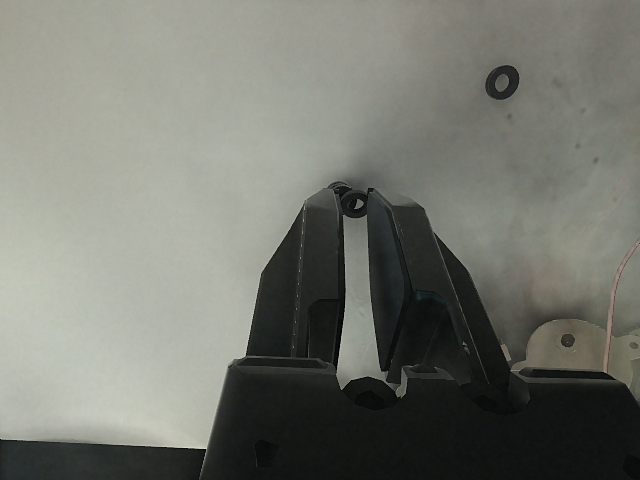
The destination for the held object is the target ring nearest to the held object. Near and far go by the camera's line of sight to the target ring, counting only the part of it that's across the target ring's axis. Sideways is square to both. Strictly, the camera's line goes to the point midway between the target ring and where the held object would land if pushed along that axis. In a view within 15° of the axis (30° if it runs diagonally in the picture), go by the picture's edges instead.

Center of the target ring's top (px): (342, 201)
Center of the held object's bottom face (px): (355, 202)
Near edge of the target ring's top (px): (336, 187)
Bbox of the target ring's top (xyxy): [327, 186, 357, 215]
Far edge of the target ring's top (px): (347, 214)
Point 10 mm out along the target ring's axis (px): (345, 211)
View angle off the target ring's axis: 18°
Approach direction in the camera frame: [-0.05, -0.39, 0.92]
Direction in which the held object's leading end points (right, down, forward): [0.03, -0.65, 0.76]
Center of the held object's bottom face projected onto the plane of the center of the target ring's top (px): (354, 199)
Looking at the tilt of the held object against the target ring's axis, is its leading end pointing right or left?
Right
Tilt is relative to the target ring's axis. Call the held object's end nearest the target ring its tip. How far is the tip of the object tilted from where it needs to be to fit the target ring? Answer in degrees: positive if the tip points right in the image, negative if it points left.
+11°
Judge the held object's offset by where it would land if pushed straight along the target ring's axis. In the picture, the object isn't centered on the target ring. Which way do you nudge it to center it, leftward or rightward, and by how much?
Leftward, 4 mm
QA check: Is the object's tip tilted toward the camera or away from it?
The tip is tilted 14° toward the camera.
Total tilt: 18°
